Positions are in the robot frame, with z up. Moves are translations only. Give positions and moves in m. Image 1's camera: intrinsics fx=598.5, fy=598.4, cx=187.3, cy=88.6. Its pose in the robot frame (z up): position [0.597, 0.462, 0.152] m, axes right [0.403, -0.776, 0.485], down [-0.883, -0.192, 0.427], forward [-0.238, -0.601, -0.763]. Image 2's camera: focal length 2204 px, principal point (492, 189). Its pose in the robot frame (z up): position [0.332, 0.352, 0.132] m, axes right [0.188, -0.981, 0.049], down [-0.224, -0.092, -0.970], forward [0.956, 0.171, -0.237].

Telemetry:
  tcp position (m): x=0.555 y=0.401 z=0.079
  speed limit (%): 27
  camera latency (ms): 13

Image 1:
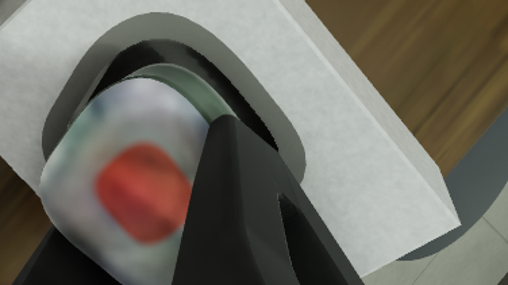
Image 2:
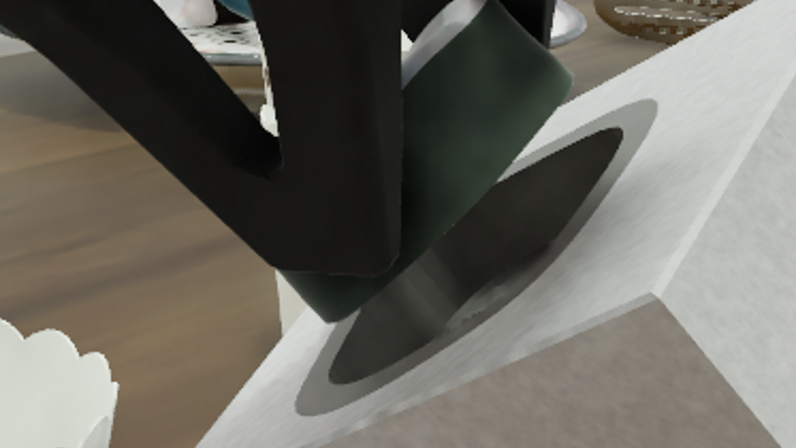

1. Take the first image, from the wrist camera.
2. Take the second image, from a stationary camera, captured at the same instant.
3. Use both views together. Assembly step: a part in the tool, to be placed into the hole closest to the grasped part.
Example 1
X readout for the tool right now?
0.555 m
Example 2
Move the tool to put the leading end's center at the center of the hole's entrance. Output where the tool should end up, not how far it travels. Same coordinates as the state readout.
x=0.556 y=0.399 z=0.073
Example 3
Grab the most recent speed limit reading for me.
27%
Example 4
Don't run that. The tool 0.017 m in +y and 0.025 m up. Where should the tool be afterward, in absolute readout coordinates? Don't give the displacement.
x=0.555 y=0.418 z=0.104
